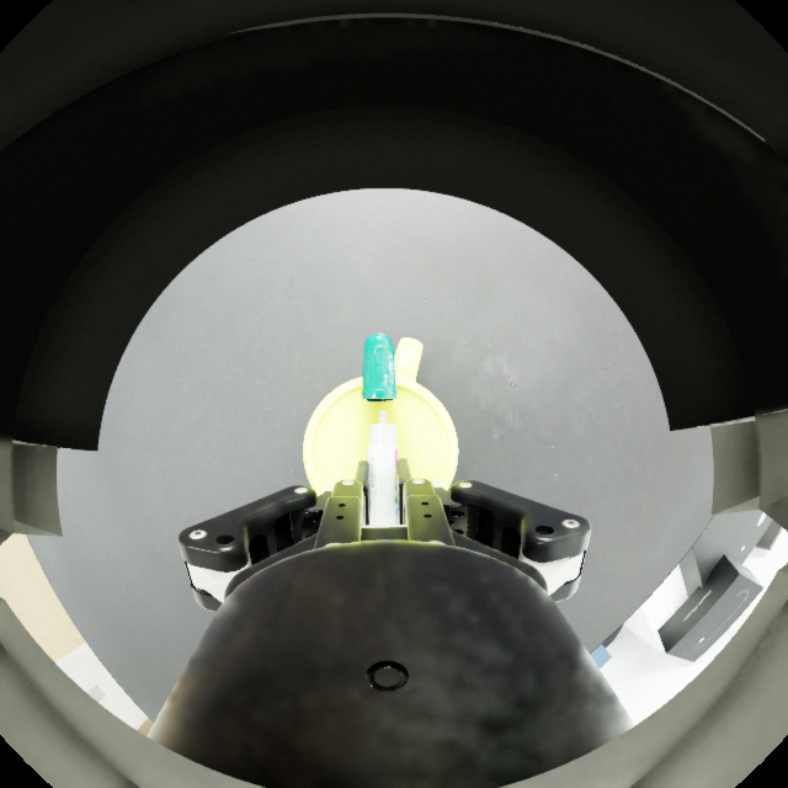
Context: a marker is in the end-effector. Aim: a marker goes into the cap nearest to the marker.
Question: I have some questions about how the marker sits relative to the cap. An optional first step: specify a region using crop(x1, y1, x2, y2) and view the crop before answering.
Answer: crop(290, 350, 430, 490)
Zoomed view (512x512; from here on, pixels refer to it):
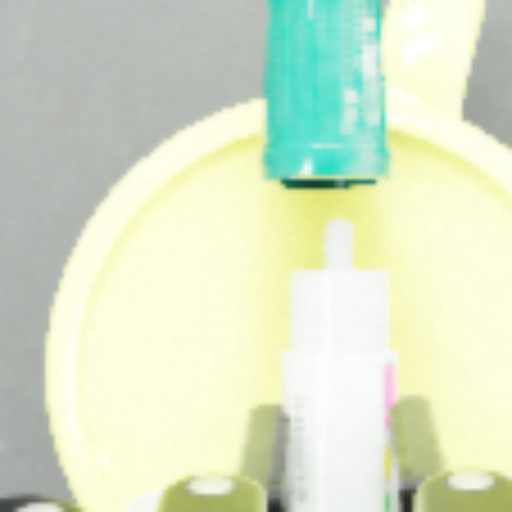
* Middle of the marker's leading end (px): (338, 218)
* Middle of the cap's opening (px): (326, 182)
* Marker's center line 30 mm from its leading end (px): (342, 431)
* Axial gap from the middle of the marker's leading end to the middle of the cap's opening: 4.9 mm
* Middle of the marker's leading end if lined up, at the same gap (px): (326, 218)
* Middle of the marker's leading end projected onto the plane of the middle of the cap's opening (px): (338, 183)
